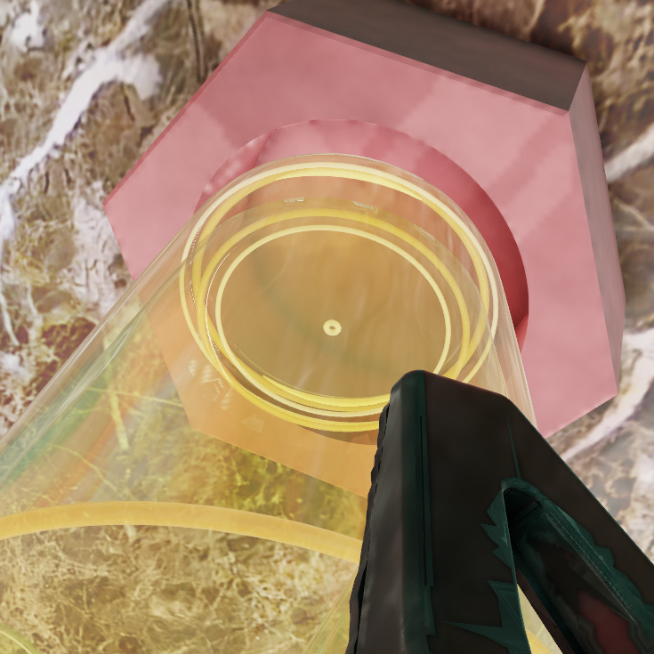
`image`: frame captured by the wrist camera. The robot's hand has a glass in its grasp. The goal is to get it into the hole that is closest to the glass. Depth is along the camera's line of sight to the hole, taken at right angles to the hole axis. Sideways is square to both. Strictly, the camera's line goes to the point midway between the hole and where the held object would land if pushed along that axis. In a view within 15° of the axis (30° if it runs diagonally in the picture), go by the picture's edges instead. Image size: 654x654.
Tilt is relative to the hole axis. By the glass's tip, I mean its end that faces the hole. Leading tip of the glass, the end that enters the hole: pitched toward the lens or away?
Toward the lens
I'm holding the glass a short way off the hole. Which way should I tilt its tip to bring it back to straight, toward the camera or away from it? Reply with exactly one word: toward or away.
away
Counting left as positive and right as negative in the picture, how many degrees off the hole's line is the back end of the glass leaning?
-13°
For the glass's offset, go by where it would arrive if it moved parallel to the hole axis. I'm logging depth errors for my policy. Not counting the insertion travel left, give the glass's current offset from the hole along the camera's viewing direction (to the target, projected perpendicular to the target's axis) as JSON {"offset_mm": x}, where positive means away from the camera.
{"offset_mm": -6}
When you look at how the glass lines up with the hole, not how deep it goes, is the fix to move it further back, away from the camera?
Yes
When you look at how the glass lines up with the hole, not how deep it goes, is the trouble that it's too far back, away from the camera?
No
